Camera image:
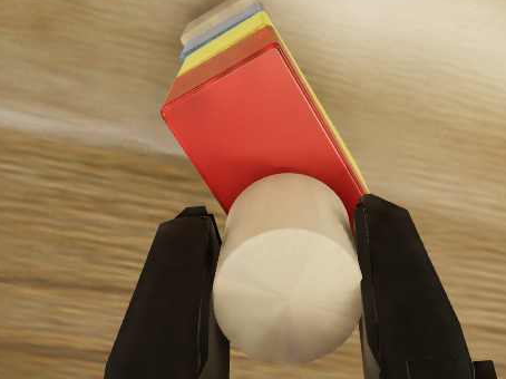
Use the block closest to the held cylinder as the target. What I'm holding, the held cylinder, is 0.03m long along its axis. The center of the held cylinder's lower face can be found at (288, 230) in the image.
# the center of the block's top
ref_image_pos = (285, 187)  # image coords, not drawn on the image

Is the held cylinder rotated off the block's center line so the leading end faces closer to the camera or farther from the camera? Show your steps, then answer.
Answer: If it were straight, the held cylinder would be seen about 26° from end-on
It's seen about 25° from end-on
Its rear end leans 26 - 25 = 1° closer to the camera, so its leading end points farther from the camera
=> Farther
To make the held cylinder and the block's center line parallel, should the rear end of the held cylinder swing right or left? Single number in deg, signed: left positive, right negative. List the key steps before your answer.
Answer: Leading end at (288, 230)
30 mm back along its center line: (289, 299)
If it were straight, that would be at (298, 301)
The difference has a component of 8.9 px left
At about 5.31 px/mm, that's 8.9 / 5.31 = 1.7 mm
Its rear end leans asin(1.7 / 30) = 3° that way, so its leading end points right
=> -3
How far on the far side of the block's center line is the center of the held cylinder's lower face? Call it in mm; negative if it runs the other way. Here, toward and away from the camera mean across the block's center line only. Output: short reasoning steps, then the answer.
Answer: Leading end at (288, 230), block at (285, 187)
Gap along the axis ≈ 1.3 mm
Pushed straight on, it lands at (287, 228)
Its miss has a component of 40.3 px farther from the camera
Scale that way ≈ 3.93 px/mm
Offset = 40.3 / 3.93 = 10.3 mm
=> 10.3
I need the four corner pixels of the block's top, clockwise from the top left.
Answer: (155, 110), (277, 40), (402, 256), (292, 316)
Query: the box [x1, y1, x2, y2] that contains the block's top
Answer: [155, 40, 402, 316]
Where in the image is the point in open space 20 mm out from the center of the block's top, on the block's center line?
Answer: (291, 225)
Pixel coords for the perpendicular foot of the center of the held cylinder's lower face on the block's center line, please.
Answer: (285, 189)
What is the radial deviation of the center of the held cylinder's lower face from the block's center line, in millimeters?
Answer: 10.3 mm
